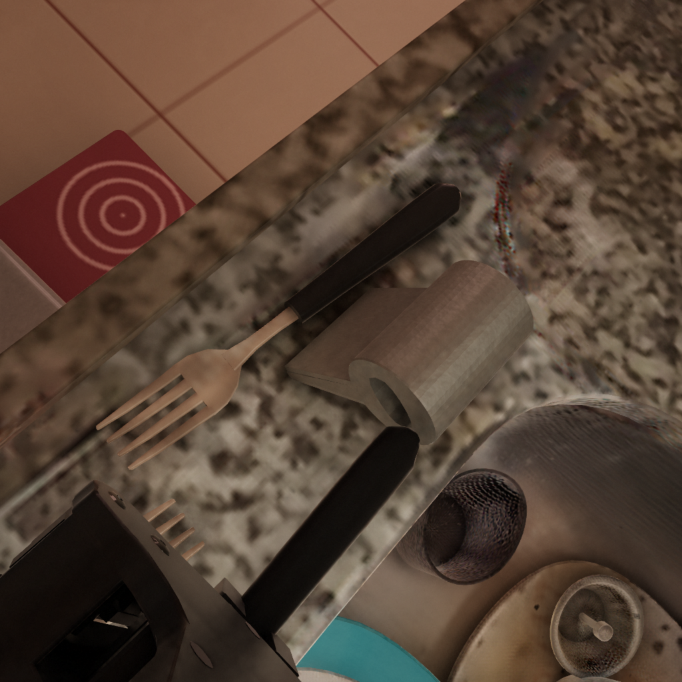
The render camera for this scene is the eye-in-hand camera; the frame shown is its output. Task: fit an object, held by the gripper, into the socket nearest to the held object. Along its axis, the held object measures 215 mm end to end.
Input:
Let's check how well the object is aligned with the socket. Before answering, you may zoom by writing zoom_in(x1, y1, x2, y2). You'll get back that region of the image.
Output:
zoom_in(240, 270, 500, 530)
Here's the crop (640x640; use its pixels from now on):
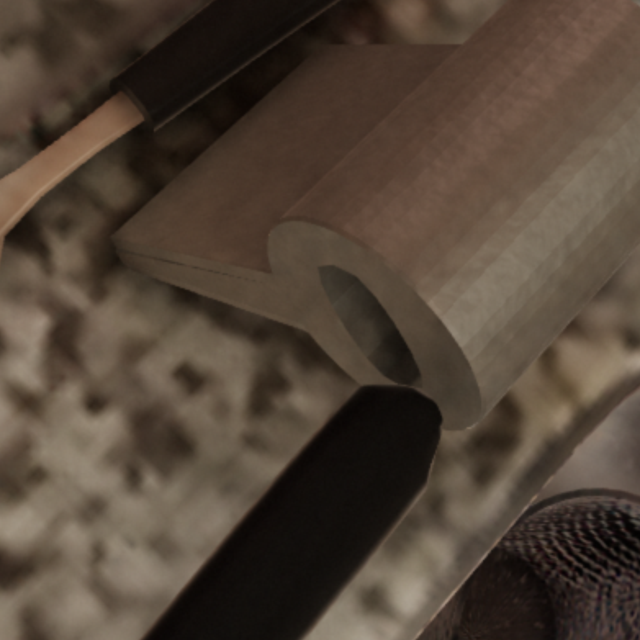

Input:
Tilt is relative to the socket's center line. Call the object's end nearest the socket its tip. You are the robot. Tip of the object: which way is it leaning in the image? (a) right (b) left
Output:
b

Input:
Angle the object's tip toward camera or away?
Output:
toward

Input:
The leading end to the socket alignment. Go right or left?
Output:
Left

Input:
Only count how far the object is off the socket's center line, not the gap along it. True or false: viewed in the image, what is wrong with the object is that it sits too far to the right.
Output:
True
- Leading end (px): (415, 409)
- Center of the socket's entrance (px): (370, 327)
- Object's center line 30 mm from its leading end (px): (279, 571)
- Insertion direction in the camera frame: [0.67, -0.63, 0.39]
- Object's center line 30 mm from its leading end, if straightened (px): (254, 582)
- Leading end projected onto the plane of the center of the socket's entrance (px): (439, 382)
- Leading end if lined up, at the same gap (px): (345, 353)
